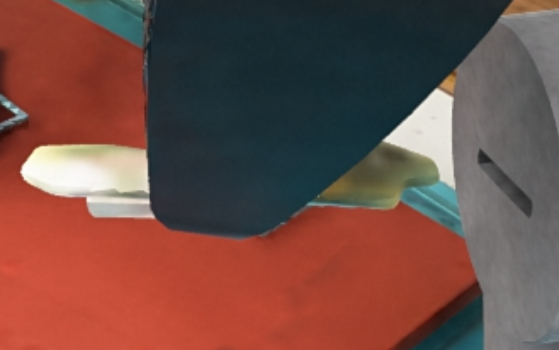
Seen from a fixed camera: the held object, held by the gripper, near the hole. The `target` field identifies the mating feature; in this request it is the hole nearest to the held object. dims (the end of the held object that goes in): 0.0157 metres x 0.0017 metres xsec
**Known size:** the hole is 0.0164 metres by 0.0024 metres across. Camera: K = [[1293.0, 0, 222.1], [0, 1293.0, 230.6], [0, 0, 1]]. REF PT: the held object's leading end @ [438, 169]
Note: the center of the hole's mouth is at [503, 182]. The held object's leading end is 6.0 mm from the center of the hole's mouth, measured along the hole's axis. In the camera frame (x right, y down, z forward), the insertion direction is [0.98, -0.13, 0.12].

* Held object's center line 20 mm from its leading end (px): [261, 174]
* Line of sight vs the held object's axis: 70°
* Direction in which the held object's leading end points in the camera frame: [0.98, -0.04, 0.19]
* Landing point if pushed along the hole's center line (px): [489, 162]
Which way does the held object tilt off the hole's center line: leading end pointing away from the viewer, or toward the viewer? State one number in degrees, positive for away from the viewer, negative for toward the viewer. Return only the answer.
+4
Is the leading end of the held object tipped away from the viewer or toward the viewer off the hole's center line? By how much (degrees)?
4° away
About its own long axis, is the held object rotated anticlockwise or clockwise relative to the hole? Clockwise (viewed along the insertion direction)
Clockwise
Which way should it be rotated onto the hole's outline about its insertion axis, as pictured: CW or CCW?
CCW
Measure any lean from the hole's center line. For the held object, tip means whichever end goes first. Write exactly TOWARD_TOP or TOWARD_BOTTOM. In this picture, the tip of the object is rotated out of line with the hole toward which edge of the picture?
TOWARD_BOTTOM
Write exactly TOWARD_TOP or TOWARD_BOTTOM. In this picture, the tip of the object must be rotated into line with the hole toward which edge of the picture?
TOWARD_TOP
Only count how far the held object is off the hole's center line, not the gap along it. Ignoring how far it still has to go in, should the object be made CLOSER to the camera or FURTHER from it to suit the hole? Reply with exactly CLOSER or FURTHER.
CLOSER
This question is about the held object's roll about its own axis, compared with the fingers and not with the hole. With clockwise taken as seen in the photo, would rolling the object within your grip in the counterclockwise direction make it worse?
Yes
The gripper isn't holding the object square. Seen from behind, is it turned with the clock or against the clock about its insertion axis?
It's turned against the clock.
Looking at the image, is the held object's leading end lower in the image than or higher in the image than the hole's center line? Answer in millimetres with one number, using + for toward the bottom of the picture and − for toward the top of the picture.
-2
